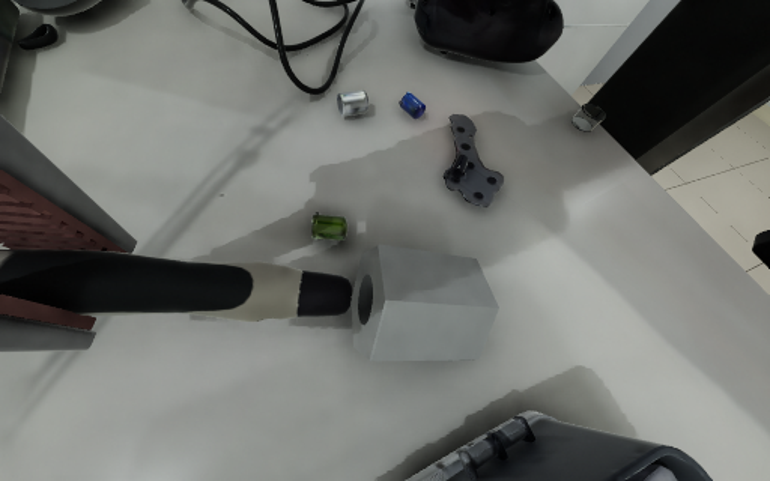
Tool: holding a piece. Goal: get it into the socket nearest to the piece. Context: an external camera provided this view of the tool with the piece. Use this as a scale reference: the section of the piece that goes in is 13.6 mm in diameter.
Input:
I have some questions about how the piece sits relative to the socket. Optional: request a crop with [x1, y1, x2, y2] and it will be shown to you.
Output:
[130, 150, 400, 420]
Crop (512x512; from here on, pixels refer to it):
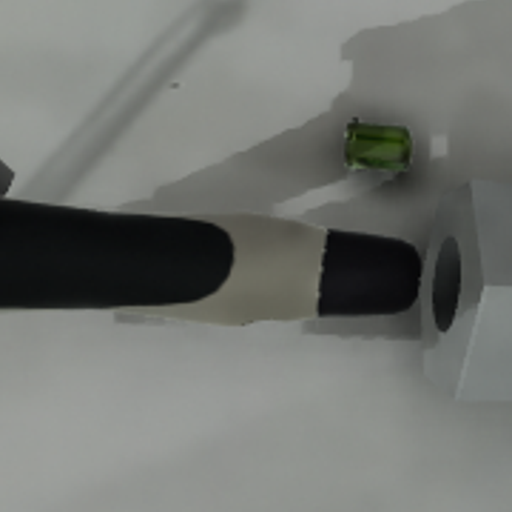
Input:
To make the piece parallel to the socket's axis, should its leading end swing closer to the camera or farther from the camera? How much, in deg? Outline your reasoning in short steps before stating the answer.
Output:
Leading end at (418, 277)
50 mm back along its center line: (48, 257)
If it were straight, that would be at (37, 249)
The difference has a component of 11.9 px farther from the camera
At about 3.83 px/mm, that's 11.9 / 3.83 = 3.1 mm
Its tail end leans asin(3.1 / 50) = 4° that way, so its leading end points closer to the camera
=> Farther, 4°
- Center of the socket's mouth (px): (445, 283)
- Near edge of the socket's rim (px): (460, 284)
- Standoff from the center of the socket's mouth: 4.8 mm
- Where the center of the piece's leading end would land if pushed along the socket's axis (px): (446, 279)
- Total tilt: 4°
